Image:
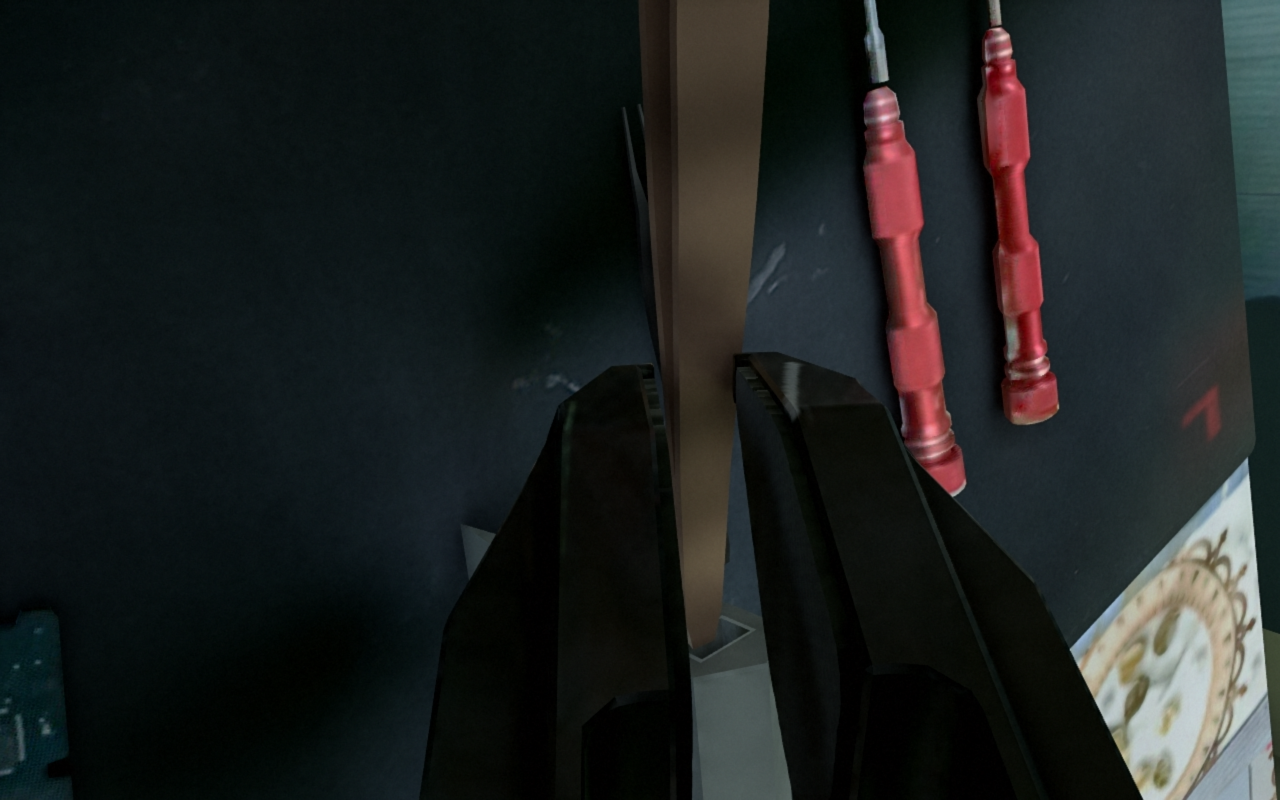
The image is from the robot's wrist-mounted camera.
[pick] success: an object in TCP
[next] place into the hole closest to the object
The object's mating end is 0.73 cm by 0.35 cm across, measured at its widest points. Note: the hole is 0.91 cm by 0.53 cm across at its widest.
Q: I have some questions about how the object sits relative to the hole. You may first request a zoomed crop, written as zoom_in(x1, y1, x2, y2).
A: zoom_in(560, 460, 870, 770)
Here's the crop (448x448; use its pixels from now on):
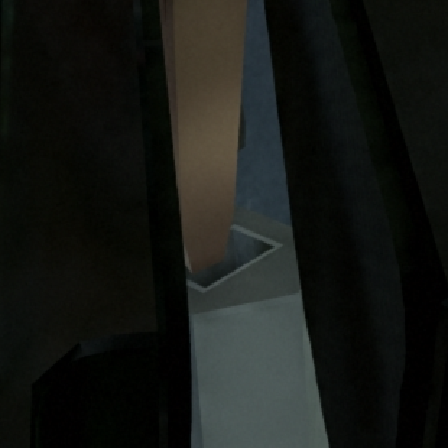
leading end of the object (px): (200, 258)
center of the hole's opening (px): (219, 257)
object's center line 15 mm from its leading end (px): (201, 134)
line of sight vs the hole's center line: 60 degrees
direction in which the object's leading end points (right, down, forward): [0.03, 0.83, 0.56]
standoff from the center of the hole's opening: 1 mm
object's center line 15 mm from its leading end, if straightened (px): (188, 104)
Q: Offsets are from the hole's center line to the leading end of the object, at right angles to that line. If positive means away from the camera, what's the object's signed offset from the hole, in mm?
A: -2 mm
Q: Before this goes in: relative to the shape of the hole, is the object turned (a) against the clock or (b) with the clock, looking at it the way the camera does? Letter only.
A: b
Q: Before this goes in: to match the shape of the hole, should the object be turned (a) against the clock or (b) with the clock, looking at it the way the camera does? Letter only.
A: a
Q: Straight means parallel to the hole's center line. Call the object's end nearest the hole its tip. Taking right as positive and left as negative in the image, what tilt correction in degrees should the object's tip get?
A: 4°
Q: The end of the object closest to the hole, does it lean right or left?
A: It leans left.
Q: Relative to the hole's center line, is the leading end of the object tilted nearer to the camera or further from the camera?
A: further
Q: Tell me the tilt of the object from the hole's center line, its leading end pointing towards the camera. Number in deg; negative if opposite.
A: -17
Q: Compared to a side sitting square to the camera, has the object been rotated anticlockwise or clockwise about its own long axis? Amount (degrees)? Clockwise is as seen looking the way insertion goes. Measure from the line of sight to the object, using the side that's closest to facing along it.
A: 31 degrees anticlockwise
